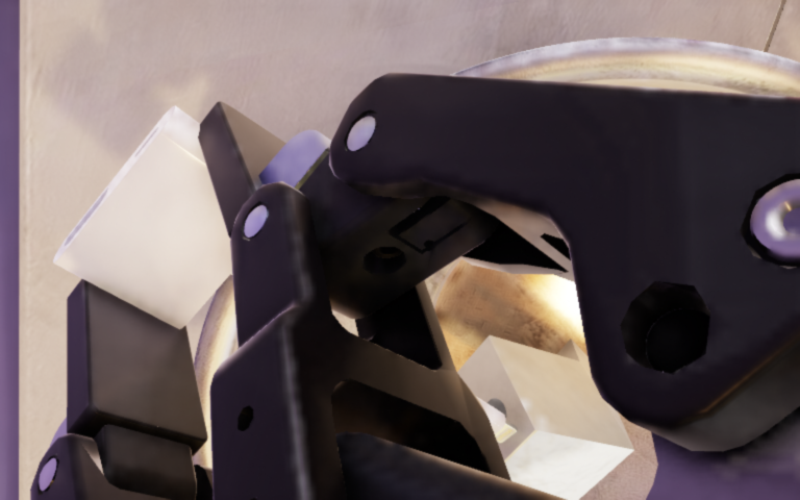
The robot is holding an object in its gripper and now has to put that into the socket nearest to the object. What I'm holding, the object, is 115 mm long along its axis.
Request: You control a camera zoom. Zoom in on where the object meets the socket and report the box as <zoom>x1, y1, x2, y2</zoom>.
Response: <zoom>420, 340, 580, 500</zoom>
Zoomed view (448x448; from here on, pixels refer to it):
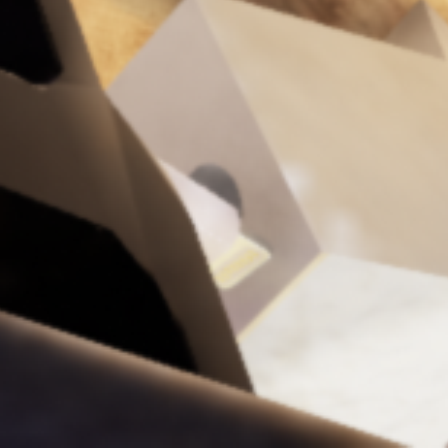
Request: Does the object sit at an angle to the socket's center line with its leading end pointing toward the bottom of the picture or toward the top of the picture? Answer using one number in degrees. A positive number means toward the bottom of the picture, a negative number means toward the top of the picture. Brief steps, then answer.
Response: Leading end at (250, 269)
10 mm back along its center line: (182, 226)
If it were straight, that would be at (171, 254)
The difference has a component of 29.1 px toward the top of the picture
At about 11.23 px/mm, that's 29.1 / 11.23 = 2.6 mm
Its rear end leans asin(2.6 / 10) = 15° that way, so its leading end points toward the bottom of the picture
Answer: 15
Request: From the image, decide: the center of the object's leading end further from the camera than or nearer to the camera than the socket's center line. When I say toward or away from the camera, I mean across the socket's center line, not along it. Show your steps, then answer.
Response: Leading end at (250, 269), socket at (196, 225)
Gap along the axis ≈ 0.6 mm
Pushed straight in, it lands at (254, 270)
Its miss has a component of 64.2 px nearer to the camera
Scale that way ≈ 7.24 px/mm
Offset = 64.2 / 7.24 = 8.9 mm
Answer: Nearer
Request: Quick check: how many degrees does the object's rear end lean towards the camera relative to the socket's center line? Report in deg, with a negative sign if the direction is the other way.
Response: 3
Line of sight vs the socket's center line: 48°
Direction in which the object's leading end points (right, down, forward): [0.70, 0.52, 0.49]
